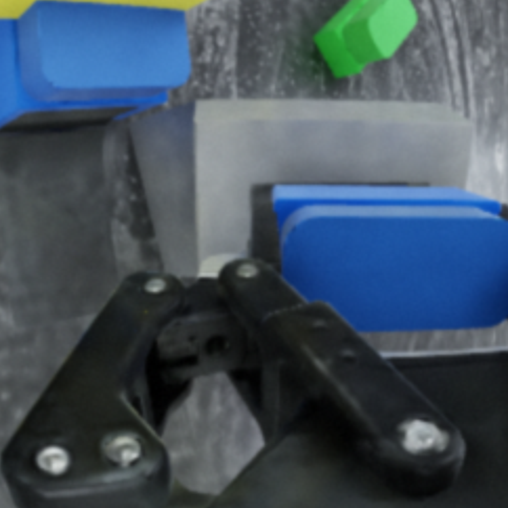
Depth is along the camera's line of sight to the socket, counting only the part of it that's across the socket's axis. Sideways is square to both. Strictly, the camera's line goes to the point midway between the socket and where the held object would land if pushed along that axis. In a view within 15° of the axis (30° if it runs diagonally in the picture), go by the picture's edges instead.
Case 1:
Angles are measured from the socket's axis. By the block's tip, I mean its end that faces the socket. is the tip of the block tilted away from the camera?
yes
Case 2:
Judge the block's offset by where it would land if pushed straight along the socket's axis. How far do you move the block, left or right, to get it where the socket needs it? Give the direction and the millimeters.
6.7 mm left
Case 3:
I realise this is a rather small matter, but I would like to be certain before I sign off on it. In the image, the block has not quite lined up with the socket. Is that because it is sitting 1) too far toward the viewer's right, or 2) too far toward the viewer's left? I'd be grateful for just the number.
1
